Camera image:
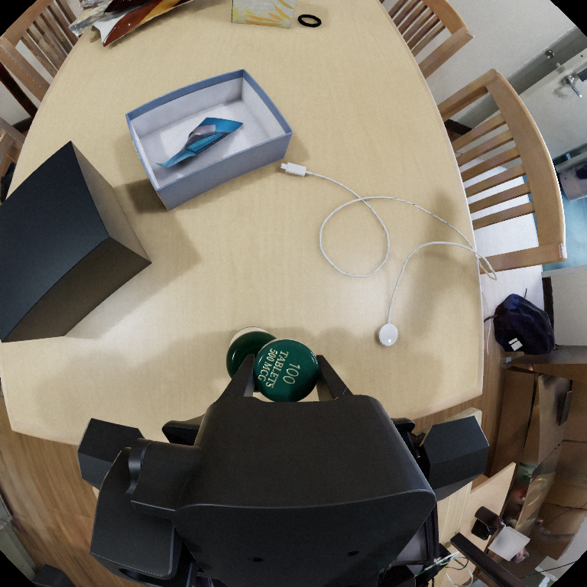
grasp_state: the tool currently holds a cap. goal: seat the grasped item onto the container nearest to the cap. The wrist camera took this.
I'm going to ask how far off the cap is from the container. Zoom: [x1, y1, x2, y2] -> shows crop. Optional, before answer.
[190, 260, 340, 410]
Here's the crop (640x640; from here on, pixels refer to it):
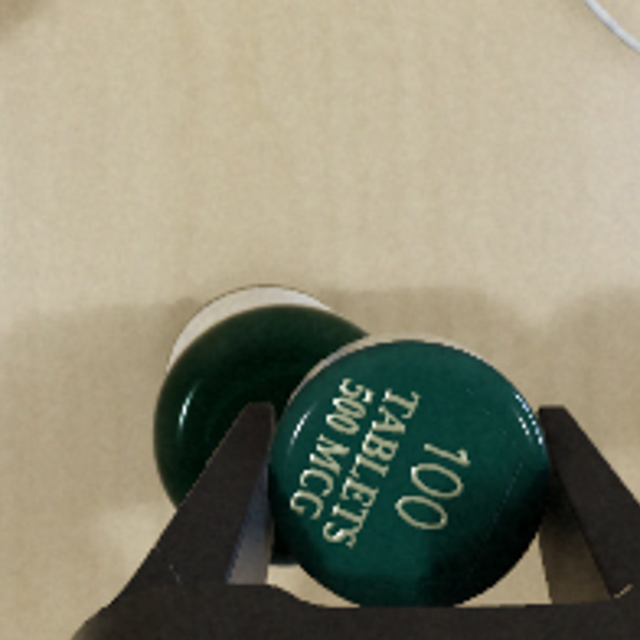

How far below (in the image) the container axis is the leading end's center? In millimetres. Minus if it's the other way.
-4.0

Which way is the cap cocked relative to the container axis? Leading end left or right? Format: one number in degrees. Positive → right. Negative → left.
8
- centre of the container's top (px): [298, 466]
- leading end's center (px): [404, 458]
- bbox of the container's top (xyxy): [204, 373, 391, 555]
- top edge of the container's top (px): [297, 372]
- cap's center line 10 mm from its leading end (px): [407, 471]
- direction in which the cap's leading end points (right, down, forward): [-0.07, 0.07, 1.00]

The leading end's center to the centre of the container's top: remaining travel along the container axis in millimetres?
Hard to tell from nearly end-on: about 9 to 30 mm. A look from the side would settle it.
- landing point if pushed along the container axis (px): [389, 440]
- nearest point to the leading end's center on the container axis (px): [305, 485]
